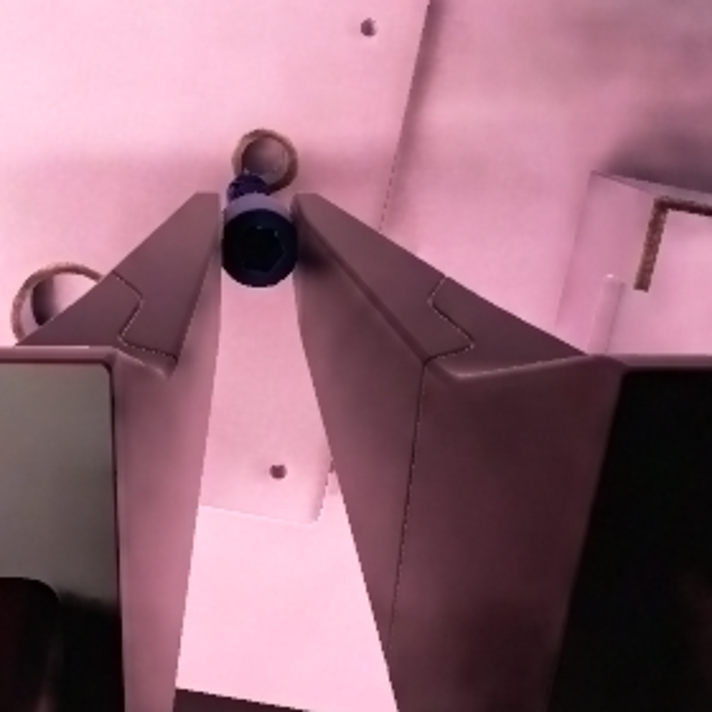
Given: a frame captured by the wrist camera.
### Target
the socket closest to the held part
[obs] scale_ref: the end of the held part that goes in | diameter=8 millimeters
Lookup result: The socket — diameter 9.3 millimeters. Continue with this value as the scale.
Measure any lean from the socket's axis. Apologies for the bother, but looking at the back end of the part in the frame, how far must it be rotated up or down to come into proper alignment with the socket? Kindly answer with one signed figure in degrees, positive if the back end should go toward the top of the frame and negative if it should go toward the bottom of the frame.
+3.5°
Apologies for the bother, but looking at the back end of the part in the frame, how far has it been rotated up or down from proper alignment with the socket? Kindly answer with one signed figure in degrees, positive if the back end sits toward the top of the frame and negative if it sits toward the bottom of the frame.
-3.5°
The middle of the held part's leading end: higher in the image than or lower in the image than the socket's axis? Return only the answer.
lower
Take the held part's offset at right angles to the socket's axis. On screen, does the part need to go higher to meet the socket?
Yes
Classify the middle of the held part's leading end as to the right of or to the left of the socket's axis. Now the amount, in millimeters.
3 mm left
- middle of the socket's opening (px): (265, 161)
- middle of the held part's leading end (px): (247, 193)
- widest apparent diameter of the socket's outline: 49 px
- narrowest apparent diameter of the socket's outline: 48 px
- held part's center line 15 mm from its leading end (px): (253, 220)
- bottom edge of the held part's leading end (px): (247, 214)
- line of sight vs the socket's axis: 12.2°
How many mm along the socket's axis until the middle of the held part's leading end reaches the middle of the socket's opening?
Unclear when looking along the axis: roughly 0 to 6 mm. A look from the side would help.
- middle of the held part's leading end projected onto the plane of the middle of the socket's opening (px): (247, 191)
